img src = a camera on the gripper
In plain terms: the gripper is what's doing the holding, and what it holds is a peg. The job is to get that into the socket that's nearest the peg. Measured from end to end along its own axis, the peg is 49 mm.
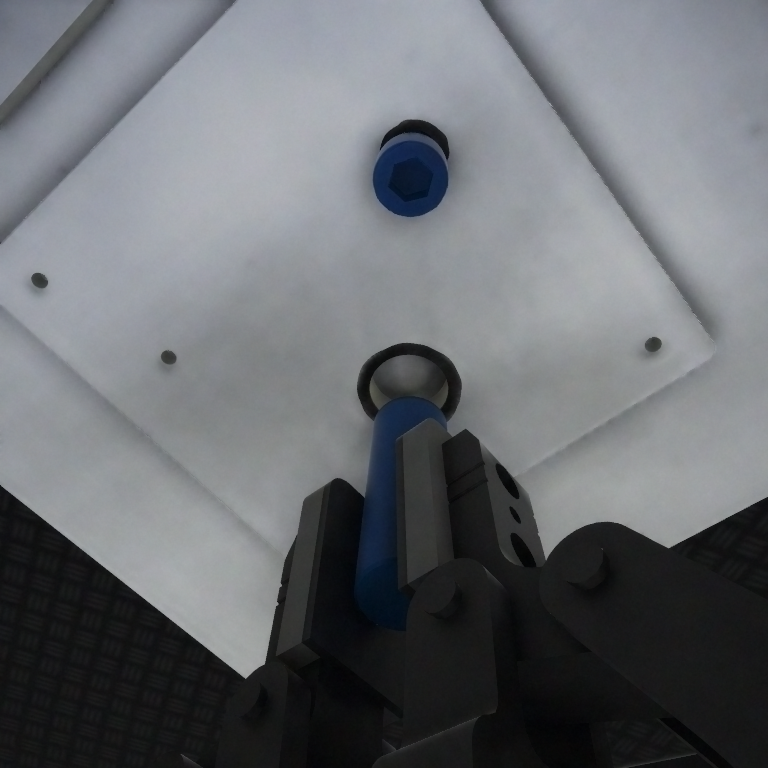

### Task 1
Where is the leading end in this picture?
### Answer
(410, 426)

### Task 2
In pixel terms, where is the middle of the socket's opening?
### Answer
(408, 390)

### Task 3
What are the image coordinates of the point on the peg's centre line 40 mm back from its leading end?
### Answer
(405, 556)

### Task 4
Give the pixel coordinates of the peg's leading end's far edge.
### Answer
(409, 457)

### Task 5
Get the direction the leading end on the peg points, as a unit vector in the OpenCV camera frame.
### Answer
[0.05, -0.48, 0.87]

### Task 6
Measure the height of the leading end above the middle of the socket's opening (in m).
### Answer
0.007 m

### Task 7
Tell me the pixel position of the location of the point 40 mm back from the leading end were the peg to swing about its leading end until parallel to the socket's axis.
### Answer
(405, 555)

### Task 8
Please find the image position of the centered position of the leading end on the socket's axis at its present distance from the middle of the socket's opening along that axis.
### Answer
(408, 406)

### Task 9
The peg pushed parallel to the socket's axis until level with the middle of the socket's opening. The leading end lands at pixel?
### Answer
(410, 409)

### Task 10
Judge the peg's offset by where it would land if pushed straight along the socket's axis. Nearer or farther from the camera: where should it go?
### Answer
nearer

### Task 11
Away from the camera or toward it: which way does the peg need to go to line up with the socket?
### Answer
toward

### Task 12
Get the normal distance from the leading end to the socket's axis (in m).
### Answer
0.005 m
